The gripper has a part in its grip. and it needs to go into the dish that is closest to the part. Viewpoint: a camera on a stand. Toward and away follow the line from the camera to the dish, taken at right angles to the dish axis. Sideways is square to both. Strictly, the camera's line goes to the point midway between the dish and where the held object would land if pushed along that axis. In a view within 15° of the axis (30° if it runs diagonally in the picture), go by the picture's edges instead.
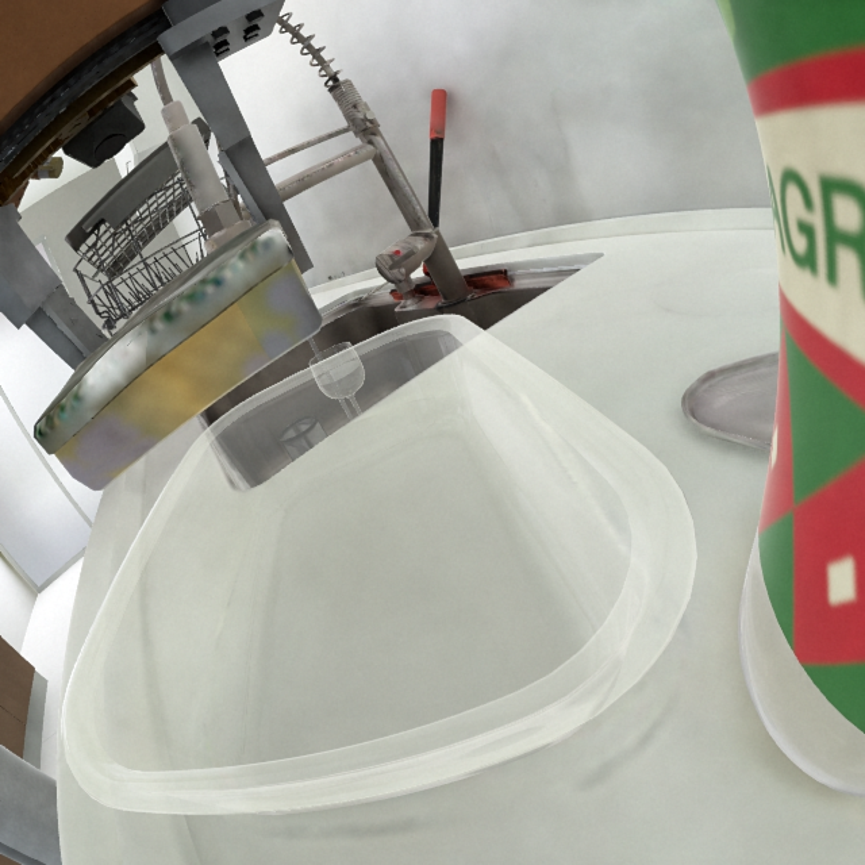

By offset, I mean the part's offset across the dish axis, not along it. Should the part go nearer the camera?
Yes
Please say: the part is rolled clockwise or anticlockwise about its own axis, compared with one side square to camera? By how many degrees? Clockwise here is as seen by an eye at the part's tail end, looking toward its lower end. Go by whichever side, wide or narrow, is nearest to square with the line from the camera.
Clockwise, 16°
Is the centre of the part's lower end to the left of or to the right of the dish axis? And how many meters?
Left, 0.0066 m
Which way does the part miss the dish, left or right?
left
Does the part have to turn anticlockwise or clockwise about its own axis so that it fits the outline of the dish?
Clockwise
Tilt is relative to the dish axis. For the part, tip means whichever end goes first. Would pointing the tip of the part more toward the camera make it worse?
No
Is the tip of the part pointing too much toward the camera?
No
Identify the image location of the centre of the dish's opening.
x=302, y=449
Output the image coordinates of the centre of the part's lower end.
x=214, y=344
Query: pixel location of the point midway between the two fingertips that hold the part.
x=205, y=326
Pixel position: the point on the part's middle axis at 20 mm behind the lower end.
x=174, y=289
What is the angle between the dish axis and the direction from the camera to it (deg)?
69°
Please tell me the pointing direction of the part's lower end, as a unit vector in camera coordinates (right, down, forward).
[0.39, 0.69, 0.61]
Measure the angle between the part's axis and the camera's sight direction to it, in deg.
79°
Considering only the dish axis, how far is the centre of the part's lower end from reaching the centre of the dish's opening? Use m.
0.0360 m
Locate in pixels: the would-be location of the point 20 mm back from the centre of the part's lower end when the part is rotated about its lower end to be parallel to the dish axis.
x=182, y=284
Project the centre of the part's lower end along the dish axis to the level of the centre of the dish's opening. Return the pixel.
x=274, y=446
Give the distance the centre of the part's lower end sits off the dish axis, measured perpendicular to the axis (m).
0.0164 m
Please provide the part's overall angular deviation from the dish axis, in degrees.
11°
